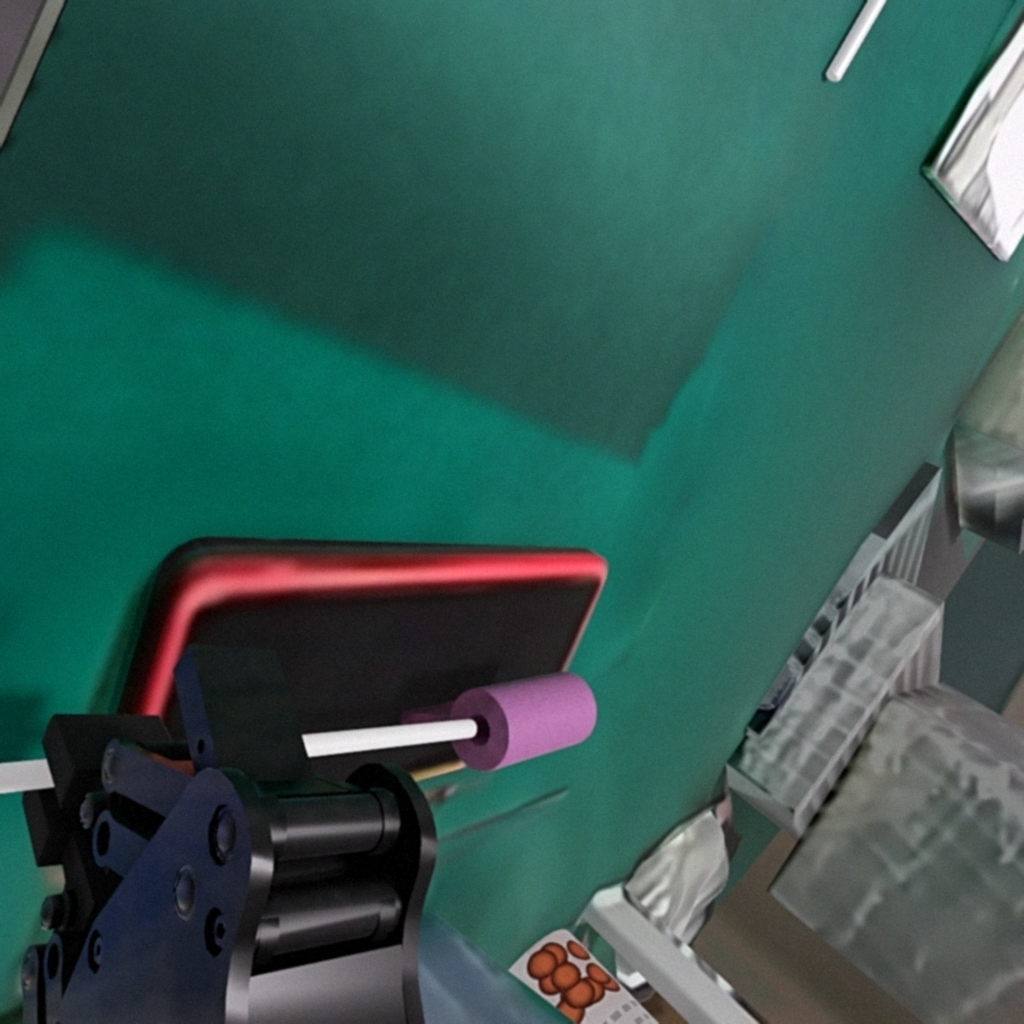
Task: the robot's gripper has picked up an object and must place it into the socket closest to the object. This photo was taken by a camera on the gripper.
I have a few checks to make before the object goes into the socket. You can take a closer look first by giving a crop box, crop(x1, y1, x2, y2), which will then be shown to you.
crop(400, 670, 500, 770)
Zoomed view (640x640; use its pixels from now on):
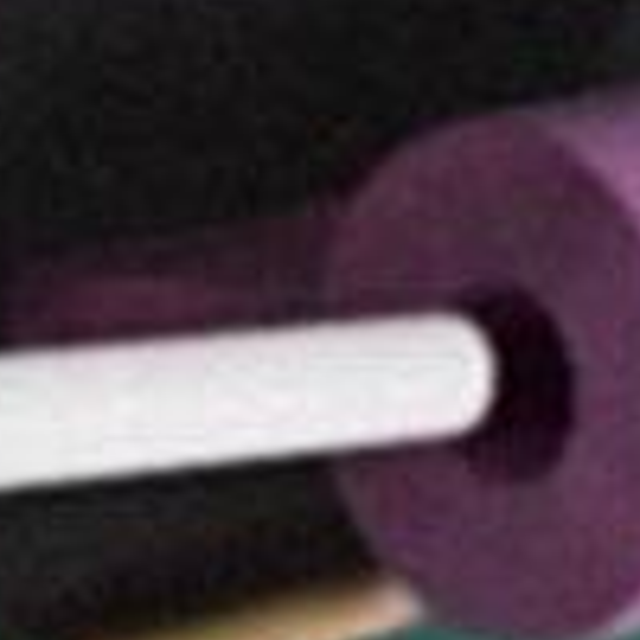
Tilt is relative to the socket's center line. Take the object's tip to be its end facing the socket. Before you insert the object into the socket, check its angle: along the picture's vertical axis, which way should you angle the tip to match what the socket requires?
Up
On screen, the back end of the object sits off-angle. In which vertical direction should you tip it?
Down
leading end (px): (458, 372)
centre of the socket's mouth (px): (501, 385)
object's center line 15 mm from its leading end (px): (209, 398)
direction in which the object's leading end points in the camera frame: [0.63, 0.12, 0.77]
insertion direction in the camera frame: [0.63, 0.03, 0.78]
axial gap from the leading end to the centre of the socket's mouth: 2.2 mm
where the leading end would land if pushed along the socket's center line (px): (492, 363)
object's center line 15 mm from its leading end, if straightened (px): (209, 434)
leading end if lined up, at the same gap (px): (467, 393)
